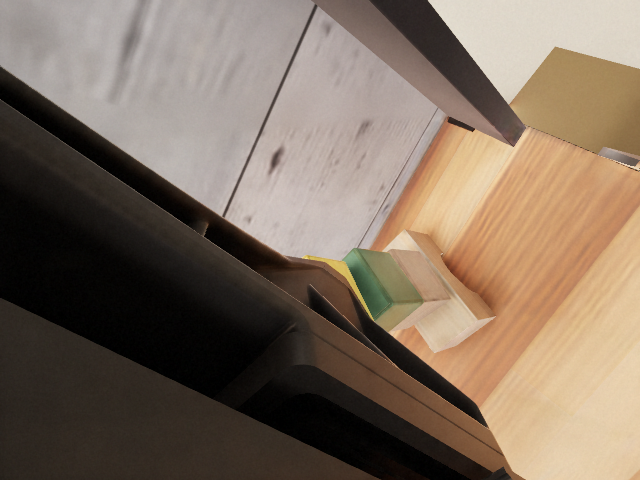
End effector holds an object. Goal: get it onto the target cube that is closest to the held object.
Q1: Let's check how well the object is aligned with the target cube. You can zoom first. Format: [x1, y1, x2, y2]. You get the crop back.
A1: [250, 190, 470, 410]
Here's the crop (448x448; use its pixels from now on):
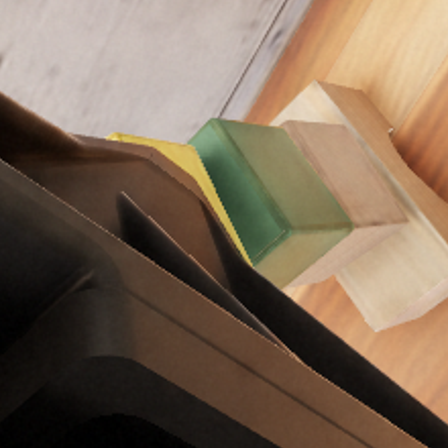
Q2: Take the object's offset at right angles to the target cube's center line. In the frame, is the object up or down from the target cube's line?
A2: It's down from the line in the frame.
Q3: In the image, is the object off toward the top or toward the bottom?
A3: Bottom
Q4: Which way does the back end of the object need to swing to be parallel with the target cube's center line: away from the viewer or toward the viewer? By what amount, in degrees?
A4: 12 deg away
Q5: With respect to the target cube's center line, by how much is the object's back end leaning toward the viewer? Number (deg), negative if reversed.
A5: +12
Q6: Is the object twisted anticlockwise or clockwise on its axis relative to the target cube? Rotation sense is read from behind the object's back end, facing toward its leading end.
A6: clockwise
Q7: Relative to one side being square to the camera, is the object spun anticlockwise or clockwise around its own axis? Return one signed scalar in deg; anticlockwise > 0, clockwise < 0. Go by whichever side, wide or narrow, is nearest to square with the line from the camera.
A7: +22
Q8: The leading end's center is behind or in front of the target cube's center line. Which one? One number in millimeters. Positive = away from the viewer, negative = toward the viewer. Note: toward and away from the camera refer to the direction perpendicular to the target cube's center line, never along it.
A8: +2.2
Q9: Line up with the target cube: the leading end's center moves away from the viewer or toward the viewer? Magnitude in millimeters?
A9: 2.2 mm toward
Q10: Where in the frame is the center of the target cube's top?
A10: (203,214)
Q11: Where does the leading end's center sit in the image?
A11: (166,243)
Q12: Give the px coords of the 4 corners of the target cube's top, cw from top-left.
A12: (211,113), (292,232), (195,316), (128,198)
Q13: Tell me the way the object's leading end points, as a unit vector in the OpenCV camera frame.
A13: [0.48, 0.12, 0.87]
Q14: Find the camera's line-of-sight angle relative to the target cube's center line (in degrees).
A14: 36
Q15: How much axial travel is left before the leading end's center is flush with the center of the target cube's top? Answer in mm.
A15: 10.0 mm
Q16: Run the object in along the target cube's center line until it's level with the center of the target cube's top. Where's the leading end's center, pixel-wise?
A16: (196,241)
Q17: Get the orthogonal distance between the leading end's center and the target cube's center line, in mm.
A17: 5.8
